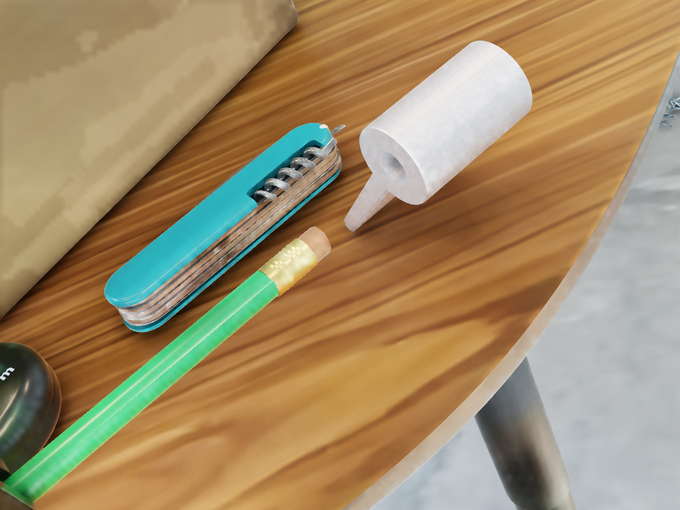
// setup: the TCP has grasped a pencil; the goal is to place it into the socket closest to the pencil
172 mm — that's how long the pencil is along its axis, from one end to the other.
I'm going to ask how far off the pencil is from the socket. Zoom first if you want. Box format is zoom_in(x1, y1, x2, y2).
zoom_in(240, 110, 470, 340)
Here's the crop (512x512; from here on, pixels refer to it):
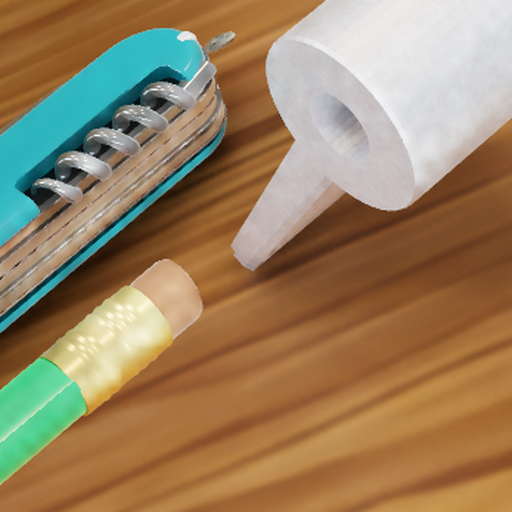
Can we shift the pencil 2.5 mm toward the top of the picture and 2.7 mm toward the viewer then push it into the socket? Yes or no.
Yes. It's already straight, so go ahead.
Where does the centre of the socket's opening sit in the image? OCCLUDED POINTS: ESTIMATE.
[338, 126]
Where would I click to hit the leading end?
[186, 282]
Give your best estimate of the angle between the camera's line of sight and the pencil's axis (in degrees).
72
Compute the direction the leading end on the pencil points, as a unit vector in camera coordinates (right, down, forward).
[0.72, -0.62, 0.32]
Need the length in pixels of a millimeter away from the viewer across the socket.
3.6
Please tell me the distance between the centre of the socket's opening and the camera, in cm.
25.7 cm
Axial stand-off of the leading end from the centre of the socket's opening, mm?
26.5 mm
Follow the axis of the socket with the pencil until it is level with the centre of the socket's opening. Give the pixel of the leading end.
[345, 149]
